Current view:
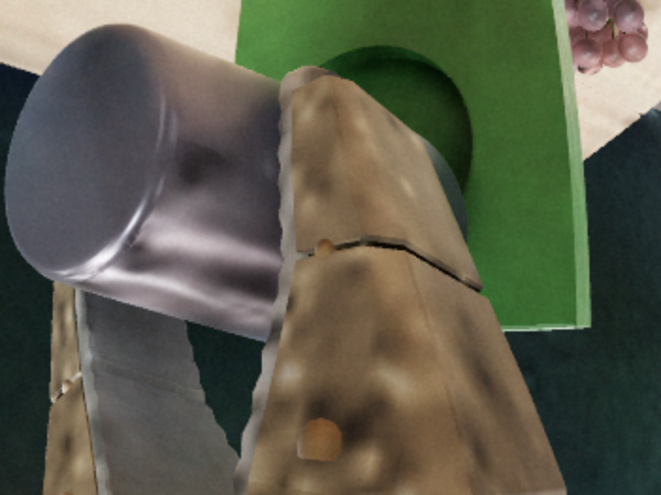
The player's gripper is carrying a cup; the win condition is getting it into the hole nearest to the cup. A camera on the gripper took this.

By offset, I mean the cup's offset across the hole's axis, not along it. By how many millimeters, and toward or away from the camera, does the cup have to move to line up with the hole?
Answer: 10.0 mm away from the camera.

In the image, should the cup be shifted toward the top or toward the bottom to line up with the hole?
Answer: Toward the top
